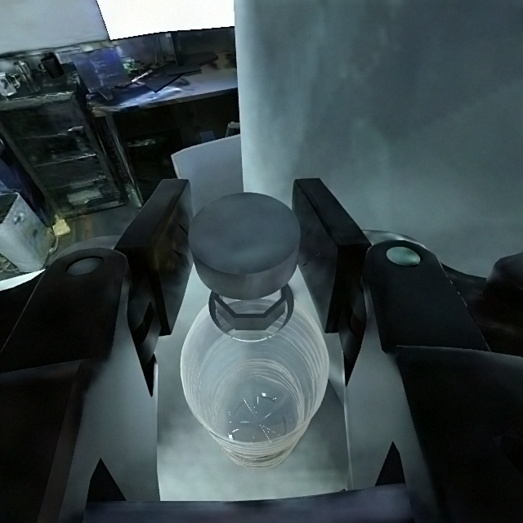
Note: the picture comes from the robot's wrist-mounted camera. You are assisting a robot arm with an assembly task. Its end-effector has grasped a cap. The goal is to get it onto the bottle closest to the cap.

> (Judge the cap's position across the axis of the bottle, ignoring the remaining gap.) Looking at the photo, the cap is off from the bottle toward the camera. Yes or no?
No
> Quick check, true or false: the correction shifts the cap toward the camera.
True
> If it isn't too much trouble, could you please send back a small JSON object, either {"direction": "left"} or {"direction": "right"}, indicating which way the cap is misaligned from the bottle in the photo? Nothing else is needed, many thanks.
{"direction": "left"}
